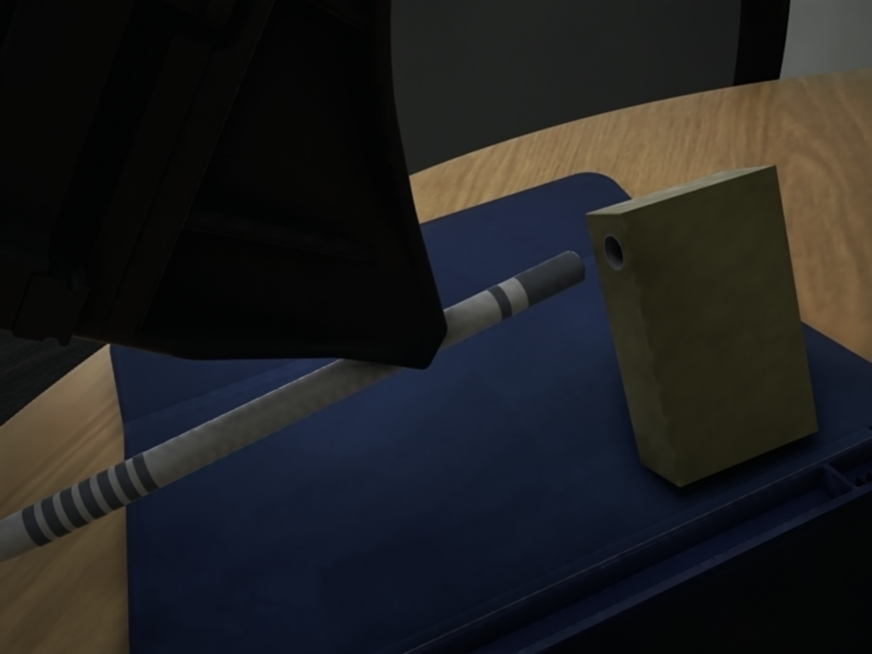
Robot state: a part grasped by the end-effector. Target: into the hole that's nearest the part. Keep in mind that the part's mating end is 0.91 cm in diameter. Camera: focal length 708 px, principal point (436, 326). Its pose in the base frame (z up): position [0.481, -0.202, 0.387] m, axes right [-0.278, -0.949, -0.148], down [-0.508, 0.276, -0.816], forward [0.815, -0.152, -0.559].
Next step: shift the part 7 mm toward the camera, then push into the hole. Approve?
Not yet. That move goes the wrong way. Tilt the part's tail end 7 degrees up in the image and 3 degrees away from the camera, pivoting on its leading end. Move the part 7 mm away from the camera. Then slide it straight in.

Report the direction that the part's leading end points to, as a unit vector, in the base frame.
[0.17, -0.98, 0.08]

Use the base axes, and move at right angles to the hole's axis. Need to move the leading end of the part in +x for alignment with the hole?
Yes

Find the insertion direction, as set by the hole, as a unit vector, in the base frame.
[0.06, -1.00, 0.00]
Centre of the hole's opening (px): (613, 252)
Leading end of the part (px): (576, 265)
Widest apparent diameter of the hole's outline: 35 px
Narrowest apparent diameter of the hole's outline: 16 px
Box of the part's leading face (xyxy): [566, 249, 587, 281]
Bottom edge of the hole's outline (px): (619, 269)
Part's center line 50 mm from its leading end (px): (410, 345)
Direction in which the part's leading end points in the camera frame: [0.88, -0.42, 0.24]
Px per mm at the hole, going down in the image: 3.6
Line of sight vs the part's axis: 64 degrees

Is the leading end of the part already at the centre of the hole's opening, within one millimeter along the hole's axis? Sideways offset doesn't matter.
No
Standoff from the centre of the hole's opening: 15 mm
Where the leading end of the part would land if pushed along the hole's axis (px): (625, 249)
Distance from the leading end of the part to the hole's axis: 7 mm
